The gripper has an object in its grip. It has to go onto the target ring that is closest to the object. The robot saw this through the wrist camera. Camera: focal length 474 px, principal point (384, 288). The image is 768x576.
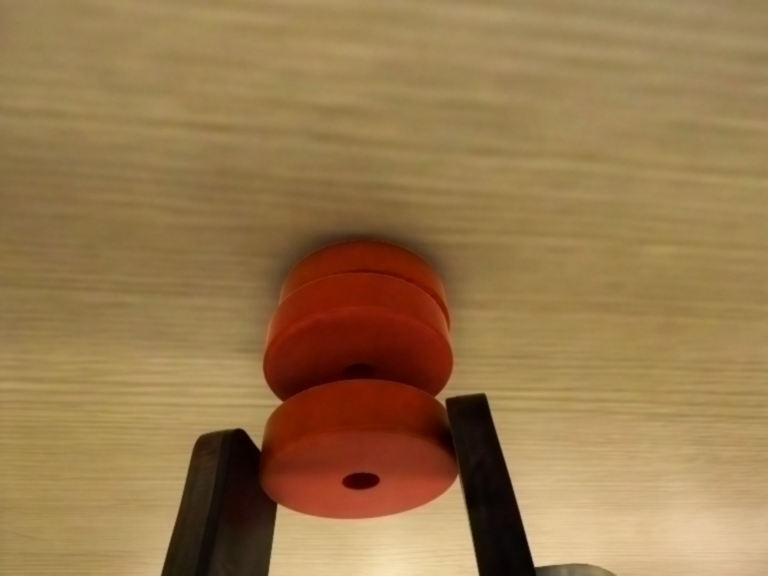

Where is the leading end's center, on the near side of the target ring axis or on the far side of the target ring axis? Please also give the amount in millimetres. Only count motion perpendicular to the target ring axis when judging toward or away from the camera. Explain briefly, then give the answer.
Leading end at (359, 432), target ring at (359, 374)
Gap along the axis ≈ 6.8 mm
Pushed straight on, it lands at (358, 402)
Its miss has a component of 27.3 px to the far side
Scale that way ≈ 2.93 px/mm
Offset = 27.3 / 2.93 = 9.3 mm
Answer: 9.3 mm to the far side
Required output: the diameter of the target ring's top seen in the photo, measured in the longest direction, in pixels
192
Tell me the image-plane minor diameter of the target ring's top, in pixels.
116
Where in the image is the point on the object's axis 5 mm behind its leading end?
(359, 456)
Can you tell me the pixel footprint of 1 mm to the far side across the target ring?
3.1
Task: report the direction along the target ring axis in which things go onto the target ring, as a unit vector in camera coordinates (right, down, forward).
[-0.05, -0.68, 0.73]
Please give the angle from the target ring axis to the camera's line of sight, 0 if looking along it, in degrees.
54
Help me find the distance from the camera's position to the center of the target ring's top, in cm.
9.3 cm
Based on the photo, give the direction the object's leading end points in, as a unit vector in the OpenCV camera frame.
[-0.06, -0.69, 0.72]
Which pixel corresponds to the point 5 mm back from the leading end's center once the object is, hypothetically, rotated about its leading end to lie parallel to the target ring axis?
(359, 456)
